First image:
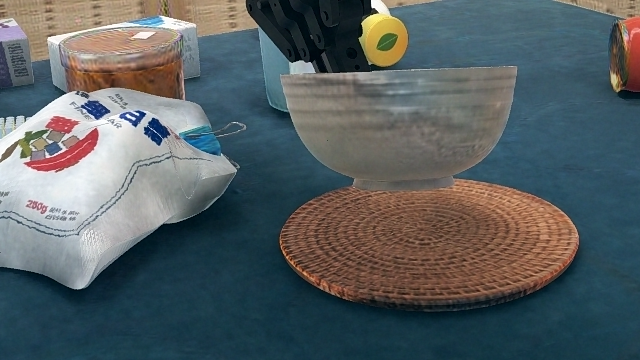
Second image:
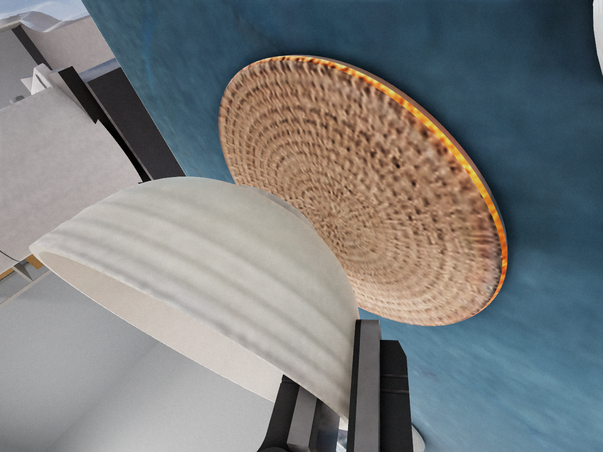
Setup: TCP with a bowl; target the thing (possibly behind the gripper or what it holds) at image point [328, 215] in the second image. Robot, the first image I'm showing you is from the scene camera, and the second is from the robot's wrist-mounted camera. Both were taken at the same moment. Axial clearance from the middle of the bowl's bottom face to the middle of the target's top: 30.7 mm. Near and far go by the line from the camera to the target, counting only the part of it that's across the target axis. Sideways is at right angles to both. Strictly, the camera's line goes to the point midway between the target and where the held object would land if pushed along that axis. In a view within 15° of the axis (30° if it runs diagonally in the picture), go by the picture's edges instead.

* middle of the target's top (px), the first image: (424, 230)
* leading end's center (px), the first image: (403, 185)
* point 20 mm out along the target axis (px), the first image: (424, 194)
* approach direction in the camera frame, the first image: [0.04, 0.93, 0.35]
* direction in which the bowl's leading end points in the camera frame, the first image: [0.04, 0.99, 0.10]
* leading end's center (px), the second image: (268, 226)
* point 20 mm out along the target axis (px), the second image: (303, 240)
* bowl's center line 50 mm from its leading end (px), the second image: (204, 329)
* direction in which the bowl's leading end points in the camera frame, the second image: [0.42, -0.75, 0.51]
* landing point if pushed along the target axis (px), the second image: (311, 186)
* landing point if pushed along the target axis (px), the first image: (404, 241)
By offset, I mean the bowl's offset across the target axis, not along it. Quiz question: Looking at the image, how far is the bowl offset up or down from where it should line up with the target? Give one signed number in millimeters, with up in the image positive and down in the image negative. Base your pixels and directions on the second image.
+16.1 mm
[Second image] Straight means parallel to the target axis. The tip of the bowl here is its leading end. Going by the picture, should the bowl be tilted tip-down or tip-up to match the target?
tip-down
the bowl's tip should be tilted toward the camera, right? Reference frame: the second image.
yes
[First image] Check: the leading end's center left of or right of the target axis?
left
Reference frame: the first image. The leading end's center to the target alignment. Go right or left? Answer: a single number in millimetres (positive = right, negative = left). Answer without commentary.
+10.5
